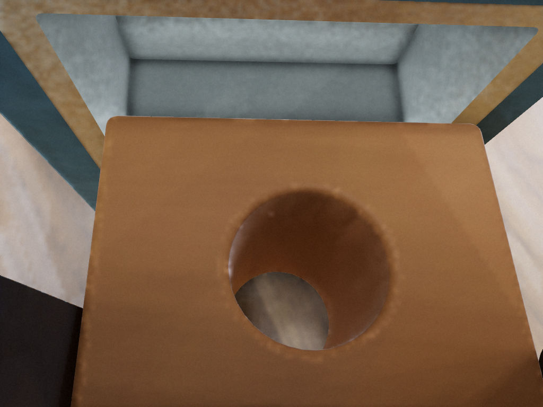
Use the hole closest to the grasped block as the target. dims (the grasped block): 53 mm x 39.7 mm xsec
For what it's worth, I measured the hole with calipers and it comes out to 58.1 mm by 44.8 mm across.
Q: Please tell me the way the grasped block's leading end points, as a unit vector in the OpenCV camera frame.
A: [-0.03, -0.91, 0.41]
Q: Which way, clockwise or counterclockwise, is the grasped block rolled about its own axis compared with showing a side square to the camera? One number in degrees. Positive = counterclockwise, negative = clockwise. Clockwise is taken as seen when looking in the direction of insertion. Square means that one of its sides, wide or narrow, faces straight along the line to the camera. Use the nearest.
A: -8
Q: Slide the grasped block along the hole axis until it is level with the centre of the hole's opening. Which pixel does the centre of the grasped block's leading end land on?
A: (283, 145)
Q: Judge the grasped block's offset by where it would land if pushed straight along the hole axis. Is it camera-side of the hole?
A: No.
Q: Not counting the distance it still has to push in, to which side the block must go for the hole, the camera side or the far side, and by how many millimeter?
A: To the camera side, 12 mm.
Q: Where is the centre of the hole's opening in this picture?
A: (279, 114)
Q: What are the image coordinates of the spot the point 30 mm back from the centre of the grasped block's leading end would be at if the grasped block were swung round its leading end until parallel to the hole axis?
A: (291, 358)
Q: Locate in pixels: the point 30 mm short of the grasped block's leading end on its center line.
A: (293, 357)
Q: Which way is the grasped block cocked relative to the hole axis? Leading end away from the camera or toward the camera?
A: away
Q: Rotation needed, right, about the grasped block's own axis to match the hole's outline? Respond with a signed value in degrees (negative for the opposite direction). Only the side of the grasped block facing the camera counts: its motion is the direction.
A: -1
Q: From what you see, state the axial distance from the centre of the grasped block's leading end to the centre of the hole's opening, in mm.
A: 7 mm
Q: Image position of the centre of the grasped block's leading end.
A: (284, 180)
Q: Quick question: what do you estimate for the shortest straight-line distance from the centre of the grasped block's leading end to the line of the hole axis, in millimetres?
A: 12 mm
